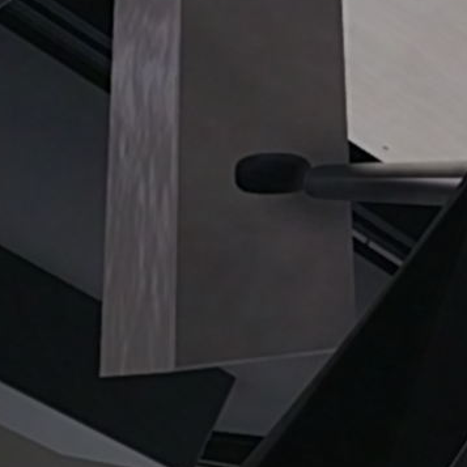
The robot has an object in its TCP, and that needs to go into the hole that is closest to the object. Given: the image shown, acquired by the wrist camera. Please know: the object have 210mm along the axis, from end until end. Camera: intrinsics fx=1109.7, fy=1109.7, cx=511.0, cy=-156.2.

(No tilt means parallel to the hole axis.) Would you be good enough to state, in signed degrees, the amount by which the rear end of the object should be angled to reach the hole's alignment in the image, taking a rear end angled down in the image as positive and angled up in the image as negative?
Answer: -5.5°
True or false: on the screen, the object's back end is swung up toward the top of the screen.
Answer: False
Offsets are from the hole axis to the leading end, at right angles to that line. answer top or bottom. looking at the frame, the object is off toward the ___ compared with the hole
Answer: bottom
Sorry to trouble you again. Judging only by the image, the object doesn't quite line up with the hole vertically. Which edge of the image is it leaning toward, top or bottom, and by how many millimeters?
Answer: Bottom, 4 mm
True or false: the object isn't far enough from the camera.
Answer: False
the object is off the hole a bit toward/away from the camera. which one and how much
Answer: away, 6 mm
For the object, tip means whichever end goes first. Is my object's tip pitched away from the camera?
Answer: Yes.
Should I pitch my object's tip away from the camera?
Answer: No.
